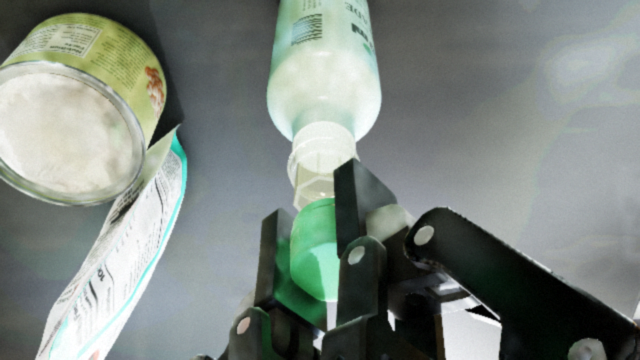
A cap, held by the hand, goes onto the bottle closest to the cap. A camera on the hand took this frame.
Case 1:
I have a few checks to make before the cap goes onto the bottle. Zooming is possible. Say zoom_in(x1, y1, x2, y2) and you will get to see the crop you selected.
zoom_in(230, 90, 440, 300)
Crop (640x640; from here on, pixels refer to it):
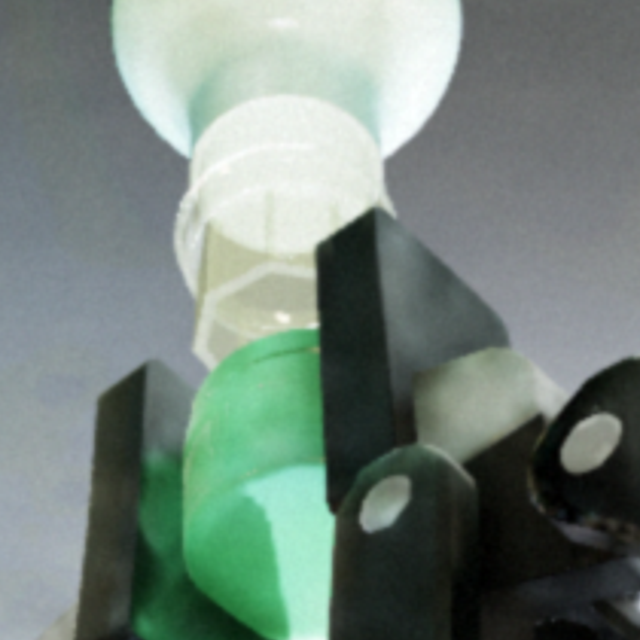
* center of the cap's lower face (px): (316, 425)
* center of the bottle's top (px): (286, 336)
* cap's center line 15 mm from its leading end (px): (319, 531)
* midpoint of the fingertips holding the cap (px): (298, 354)
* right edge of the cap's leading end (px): (442, 423)
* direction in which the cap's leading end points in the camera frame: [0.00, -0.60, 0.80]
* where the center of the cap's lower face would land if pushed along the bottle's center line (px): (313, 304)
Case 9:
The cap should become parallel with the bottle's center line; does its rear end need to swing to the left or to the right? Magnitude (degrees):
0°
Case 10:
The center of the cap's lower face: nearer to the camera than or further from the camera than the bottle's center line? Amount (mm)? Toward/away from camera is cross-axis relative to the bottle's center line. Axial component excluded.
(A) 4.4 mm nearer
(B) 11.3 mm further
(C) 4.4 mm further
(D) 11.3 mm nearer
A
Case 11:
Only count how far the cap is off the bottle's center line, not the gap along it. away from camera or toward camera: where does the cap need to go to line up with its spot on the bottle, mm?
away from camera, 4.4 mm
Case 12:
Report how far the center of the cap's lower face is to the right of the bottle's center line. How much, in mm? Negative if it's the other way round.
2.9
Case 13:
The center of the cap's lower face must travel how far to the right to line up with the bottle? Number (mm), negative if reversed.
-2.9
